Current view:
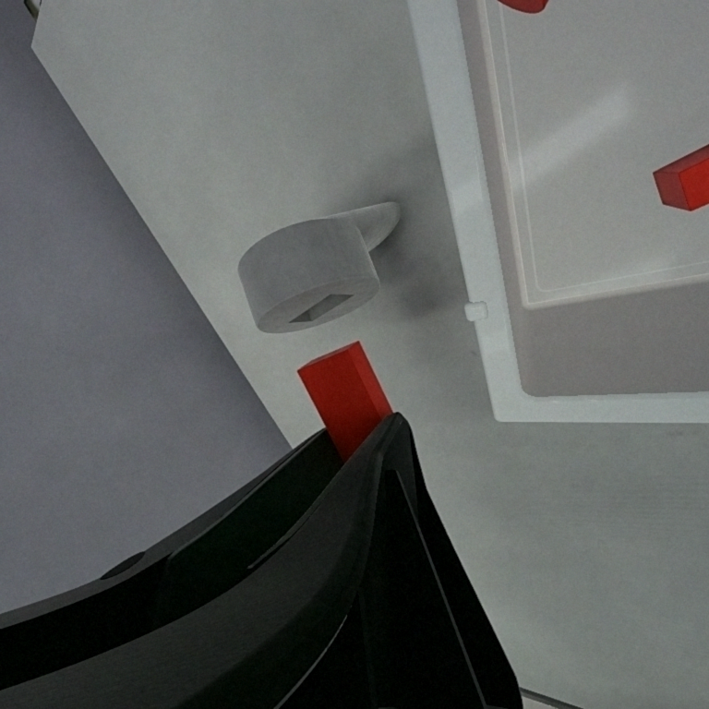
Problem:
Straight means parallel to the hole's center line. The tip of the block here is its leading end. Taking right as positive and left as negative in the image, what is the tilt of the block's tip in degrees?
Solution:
-6°
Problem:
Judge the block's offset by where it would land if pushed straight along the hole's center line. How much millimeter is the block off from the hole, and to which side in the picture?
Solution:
3.7 mm to the left
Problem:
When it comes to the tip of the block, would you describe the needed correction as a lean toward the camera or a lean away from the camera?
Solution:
Away
